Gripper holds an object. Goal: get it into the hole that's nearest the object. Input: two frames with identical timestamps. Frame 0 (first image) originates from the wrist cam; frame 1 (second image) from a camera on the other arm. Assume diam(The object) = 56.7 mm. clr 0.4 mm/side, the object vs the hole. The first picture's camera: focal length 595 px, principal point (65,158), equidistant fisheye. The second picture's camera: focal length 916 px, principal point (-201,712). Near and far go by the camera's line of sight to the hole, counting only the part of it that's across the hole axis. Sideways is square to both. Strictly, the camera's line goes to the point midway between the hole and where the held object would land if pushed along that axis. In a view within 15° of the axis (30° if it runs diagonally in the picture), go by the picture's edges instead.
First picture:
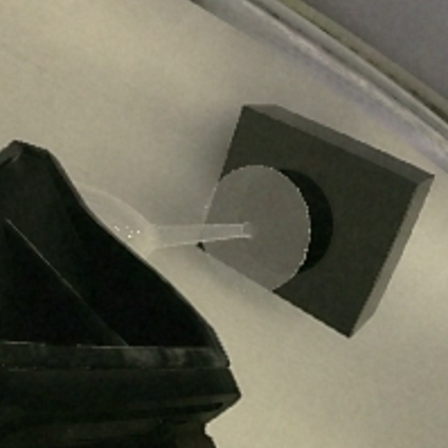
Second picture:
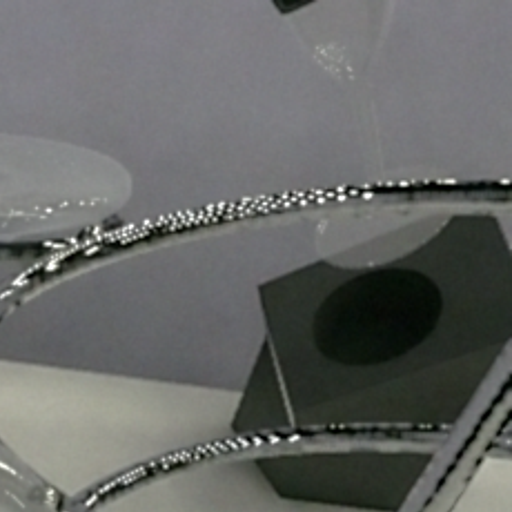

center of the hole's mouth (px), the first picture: (283,222)
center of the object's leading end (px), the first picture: (254,229)
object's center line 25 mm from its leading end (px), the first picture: (224,231)
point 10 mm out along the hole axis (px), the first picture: (275,225)
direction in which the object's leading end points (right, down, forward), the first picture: [0.74, 0.05, 0.67]
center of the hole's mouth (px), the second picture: (374,316)
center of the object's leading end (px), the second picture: (383,218)
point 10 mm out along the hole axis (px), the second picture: (373,303)
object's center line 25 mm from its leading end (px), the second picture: (375,176)
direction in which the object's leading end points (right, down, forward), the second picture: [0.60, 0.38, 0.71]
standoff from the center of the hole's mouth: 54.5 mm
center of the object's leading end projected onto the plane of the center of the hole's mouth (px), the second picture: (386,295)
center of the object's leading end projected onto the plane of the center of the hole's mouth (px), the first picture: (302,211)
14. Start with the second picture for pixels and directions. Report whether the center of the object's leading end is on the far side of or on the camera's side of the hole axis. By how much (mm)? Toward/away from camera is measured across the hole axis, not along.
11.5 mm to the far side
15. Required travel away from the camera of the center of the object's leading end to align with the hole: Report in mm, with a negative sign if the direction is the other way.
-11.5
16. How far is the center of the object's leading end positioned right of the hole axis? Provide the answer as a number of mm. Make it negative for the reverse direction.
5.5
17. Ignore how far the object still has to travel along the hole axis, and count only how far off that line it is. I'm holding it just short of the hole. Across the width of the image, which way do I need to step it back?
To the left.
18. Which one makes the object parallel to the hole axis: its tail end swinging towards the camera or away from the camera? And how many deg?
5.0 degrees towards
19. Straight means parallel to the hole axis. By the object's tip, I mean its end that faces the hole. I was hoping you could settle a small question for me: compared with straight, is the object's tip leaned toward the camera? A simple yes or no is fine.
Yes
